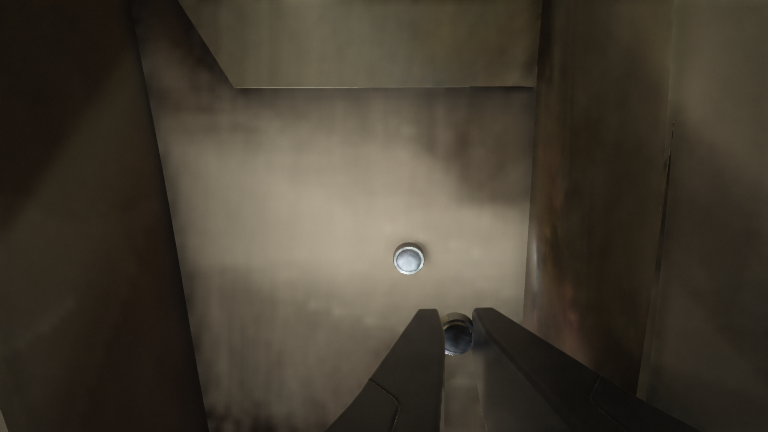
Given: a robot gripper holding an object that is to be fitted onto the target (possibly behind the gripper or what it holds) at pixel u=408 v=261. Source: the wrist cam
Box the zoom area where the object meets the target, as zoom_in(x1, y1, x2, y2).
zoom_in(380, 210, 530, 360)
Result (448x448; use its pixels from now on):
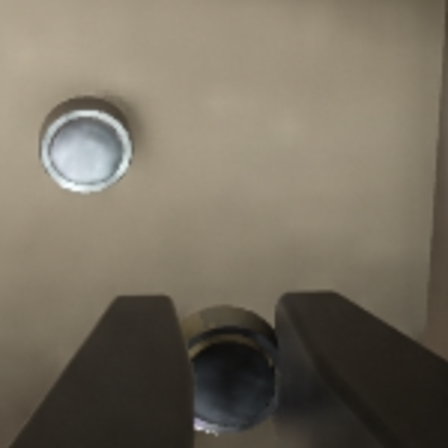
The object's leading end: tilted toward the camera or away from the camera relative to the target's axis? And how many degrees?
away, 4°
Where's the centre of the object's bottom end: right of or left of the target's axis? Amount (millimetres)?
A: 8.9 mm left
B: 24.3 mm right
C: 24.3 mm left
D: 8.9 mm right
D
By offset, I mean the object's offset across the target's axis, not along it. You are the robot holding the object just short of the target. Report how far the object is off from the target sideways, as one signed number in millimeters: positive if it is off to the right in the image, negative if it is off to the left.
+8.9 mm
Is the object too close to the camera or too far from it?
Too far
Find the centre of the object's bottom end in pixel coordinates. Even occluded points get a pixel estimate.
[221, 359]
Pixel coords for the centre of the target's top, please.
[86, 154]
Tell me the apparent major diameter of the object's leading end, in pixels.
125 px
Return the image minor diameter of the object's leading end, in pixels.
111 px
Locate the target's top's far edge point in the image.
[91, 196]
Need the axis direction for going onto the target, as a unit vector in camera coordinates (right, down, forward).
[0.03, -0.33, 0.95]
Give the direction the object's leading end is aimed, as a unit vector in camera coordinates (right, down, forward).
[0.01, -0.26, 0.97]
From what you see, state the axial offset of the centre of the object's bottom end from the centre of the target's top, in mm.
34.2 mm
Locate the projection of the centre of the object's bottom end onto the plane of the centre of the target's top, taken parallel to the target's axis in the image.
[184, 160]
